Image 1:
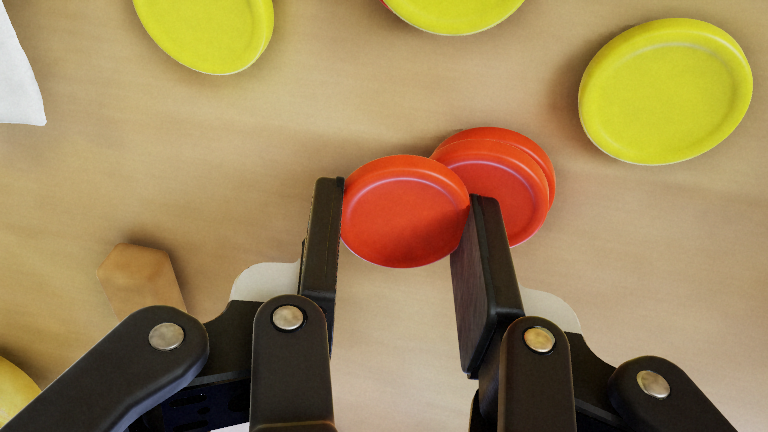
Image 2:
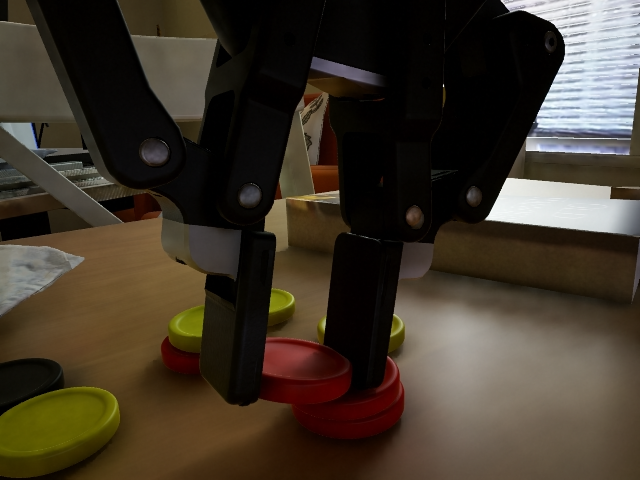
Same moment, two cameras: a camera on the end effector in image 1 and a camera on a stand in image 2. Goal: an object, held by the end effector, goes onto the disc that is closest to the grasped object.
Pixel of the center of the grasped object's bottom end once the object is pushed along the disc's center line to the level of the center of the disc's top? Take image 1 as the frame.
(406, 196)

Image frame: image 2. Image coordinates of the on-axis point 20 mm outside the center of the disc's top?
(339, 301)

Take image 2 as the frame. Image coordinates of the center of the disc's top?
(341, 369)

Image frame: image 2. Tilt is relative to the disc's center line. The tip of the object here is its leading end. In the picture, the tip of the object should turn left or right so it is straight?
right

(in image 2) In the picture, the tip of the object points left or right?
left

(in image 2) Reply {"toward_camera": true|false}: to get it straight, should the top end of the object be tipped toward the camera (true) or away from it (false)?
{"toward_camera": true}

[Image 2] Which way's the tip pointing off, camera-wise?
Toward the camera.

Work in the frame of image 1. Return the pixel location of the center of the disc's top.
(479, 206)

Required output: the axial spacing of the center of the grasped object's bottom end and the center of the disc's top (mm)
4.2

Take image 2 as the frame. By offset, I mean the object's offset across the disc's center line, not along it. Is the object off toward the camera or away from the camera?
toward the camera

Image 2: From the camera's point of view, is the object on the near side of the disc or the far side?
The near side.

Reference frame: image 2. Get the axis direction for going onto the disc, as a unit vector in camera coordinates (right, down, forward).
[0.04, 0.97, 0.25]

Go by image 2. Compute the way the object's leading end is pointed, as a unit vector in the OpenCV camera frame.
[-0.12, 0.99, 0.09]

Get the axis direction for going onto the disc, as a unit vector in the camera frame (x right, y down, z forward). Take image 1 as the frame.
[0.23, -0.67, 0.71]

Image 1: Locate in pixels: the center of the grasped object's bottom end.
(402, 207)

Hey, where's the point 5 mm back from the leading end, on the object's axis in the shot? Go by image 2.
(289, 358)

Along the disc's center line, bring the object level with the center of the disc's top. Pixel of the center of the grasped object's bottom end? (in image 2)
(288, 392)

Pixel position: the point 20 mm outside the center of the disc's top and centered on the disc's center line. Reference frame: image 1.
(468, 267)

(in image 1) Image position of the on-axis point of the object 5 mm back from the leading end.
(402, 221)

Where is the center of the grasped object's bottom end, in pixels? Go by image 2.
(287, 377)

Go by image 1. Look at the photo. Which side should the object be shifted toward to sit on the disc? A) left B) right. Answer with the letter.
B

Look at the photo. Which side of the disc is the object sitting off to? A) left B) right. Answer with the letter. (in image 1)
A
